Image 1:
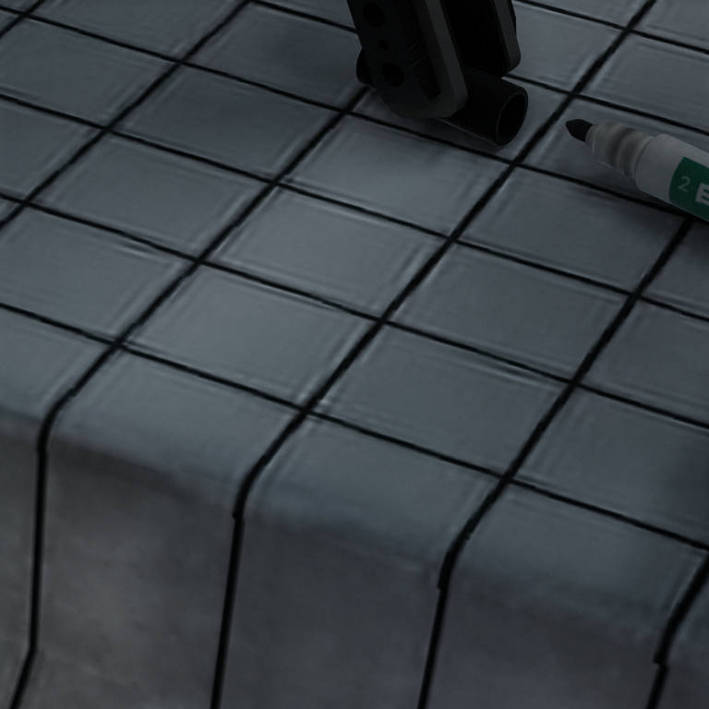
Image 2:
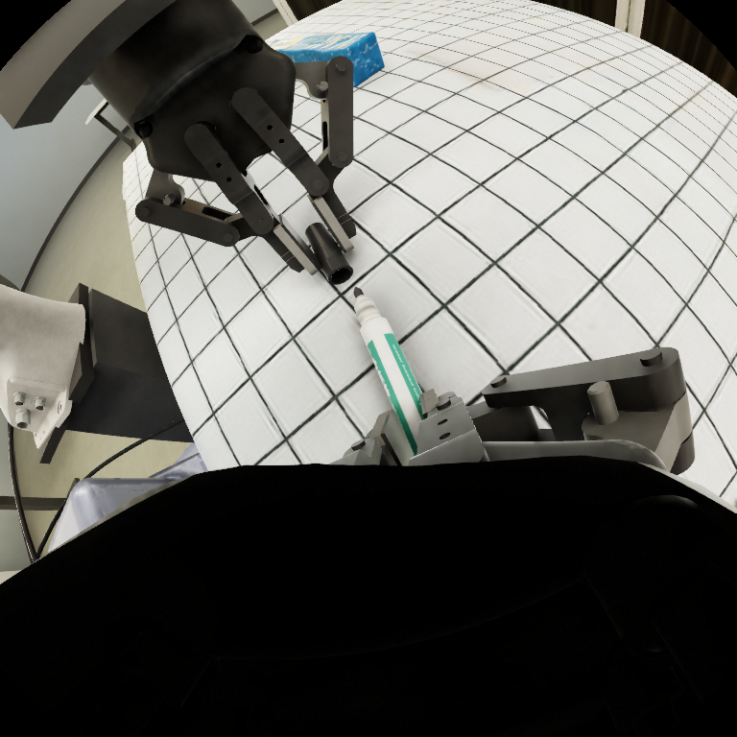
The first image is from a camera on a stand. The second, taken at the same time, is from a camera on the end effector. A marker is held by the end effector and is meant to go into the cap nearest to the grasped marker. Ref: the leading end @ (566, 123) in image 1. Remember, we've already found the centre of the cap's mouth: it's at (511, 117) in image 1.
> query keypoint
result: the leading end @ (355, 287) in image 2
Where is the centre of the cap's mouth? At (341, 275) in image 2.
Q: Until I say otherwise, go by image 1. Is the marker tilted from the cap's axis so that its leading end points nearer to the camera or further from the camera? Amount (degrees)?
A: Further, 4 degrees
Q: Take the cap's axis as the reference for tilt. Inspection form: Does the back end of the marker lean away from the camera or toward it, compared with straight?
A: The back end leans 4° toward the camera.
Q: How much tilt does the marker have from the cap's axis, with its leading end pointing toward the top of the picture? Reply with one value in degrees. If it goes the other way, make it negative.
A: 1
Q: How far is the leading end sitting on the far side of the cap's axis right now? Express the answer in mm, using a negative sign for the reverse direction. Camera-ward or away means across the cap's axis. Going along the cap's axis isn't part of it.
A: 2
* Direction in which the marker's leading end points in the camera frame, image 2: [-0.37, -0.86, 0.35]
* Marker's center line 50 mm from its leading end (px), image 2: (392, 366)
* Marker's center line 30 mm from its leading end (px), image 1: (666, 168)
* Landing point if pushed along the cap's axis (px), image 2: (345, 270)
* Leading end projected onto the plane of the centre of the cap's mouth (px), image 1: (520, 104)
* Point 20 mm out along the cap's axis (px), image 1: (579, 145)
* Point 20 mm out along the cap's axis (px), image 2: (355, 301)
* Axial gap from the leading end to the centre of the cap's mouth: 14 mm
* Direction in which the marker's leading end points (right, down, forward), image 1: [-0.77, -0.40, 0.50]
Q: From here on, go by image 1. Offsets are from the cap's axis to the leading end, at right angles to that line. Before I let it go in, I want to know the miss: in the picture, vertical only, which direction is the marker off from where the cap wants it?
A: Up
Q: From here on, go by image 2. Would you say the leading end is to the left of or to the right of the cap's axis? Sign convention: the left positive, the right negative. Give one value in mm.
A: -4
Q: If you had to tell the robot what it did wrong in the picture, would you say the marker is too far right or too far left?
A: I'd say it's too far right.
